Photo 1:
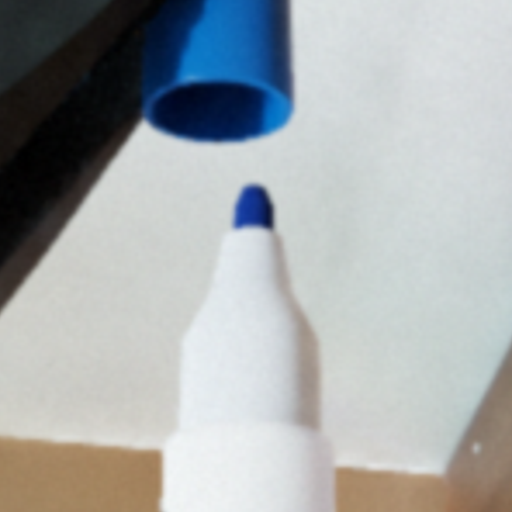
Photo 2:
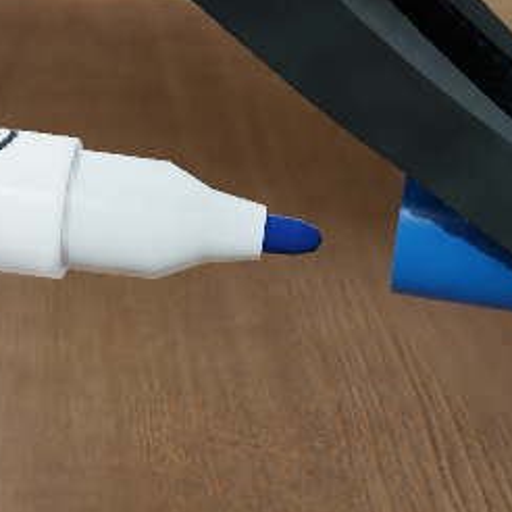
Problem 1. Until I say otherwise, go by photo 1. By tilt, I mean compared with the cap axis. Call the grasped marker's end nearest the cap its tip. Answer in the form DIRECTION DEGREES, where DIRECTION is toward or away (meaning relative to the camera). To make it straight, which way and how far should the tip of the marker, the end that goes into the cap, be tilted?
toward 8
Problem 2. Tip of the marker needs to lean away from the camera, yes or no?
No
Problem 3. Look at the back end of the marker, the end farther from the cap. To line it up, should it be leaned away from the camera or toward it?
Away
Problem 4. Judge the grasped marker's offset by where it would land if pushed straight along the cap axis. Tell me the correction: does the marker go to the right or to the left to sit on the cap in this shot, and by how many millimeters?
To the left, 3.6 millimeters
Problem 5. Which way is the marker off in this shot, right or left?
It's off to the right.
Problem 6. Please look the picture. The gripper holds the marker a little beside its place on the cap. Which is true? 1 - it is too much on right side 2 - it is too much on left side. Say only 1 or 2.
1
